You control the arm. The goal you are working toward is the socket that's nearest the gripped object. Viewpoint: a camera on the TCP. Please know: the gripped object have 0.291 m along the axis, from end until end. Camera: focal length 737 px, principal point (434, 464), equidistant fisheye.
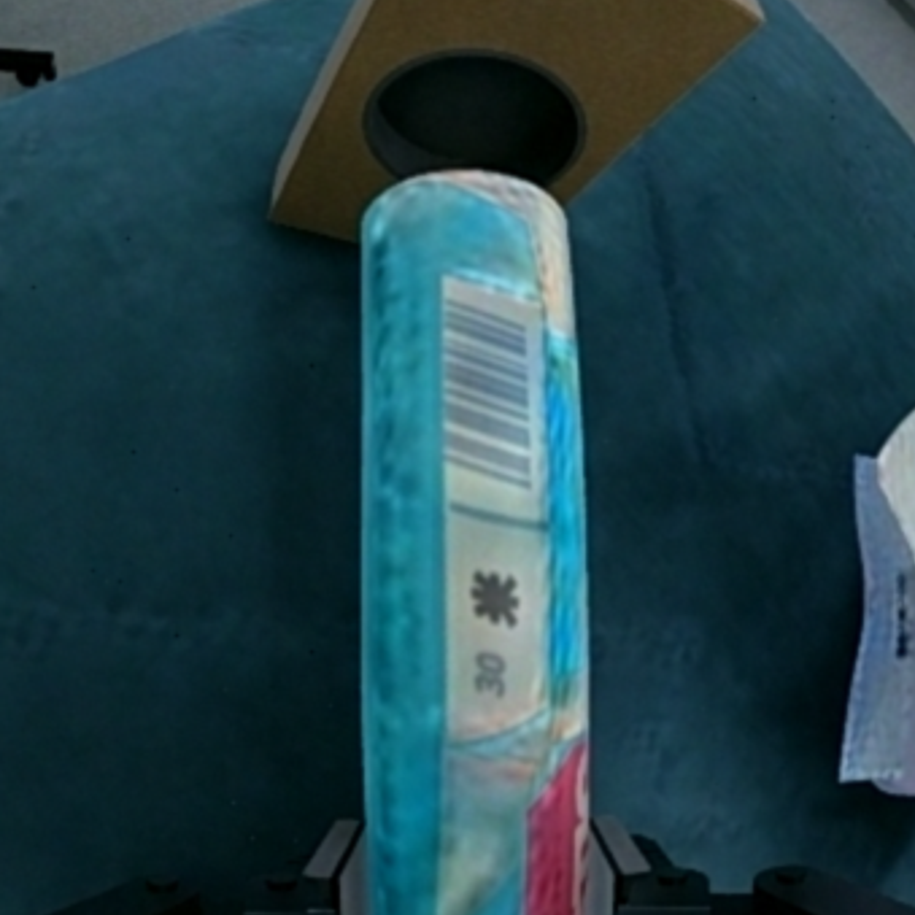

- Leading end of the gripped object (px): (464, 220)
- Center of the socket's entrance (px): (475, 133)
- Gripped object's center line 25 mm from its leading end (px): (468, 321)
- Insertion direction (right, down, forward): [0.03, -0.95, 0.32]
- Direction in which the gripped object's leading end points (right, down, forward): [-0.01, -0.98, 0.19]
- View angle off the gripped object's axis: 60.0°
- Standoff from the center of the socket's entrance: 29 mm
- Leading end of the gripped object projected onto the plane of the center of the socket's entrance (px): (465, 132)
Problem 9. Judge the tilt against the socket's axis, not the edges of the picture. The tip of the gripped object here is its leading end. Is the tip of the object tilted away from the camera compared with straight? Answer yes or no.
no
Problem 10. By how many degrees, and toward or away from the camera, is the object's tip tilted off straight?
7.9 degrees, toward the camera.
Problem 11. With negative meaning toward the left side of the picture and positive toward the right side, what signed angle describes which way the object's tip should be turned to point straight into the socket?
+2.1°
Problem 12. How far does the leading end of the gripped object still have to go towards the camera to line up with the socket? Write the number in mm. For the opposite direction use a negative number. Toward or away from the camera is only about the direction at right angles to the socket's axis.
0
